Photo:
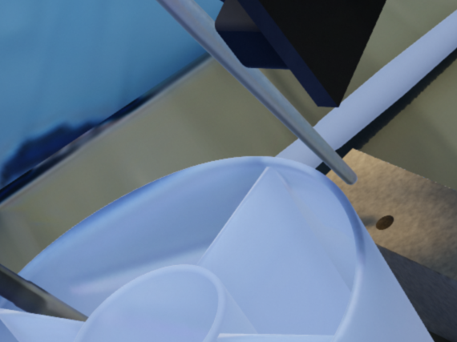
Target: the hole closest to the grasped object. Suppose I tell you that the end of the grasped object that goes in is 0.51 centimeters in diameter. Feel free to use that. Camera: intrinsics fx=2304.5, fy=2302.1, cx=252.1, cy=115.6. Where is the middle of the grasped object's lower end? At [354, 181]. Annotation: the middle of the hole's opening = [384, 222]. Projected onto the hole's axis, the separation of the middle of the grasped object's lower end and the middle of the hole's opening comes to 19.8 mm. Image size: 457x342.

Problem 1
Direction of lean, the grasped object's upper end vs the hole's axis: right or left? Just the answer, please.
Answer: left
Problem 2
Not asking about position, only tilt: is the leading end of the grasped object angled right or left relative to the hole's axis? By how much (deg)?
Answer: 10° right
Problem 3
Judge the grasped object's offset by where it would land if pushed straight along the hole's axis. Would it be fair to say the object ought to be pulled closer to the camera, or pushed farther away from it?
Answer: pushed
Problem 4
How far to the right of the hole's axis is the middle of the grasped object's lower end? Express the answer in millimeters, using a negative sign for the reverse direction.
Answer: -1.1
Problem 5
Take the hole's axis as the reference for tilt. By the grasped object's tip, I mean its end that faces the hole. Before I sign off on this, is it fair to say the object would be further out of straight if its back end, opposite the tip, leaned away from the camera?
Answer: No
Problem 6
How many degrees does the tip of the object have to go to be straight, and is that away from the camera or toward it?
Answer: 2°, toward the camera
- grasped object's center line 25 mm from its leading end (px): [303, 130]
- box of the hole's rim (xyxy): [375, 215, 393, 229]
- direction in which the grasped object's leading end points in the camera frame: [0.59, 0.59, 0.54]
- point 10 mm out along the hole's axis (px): [369, 199]
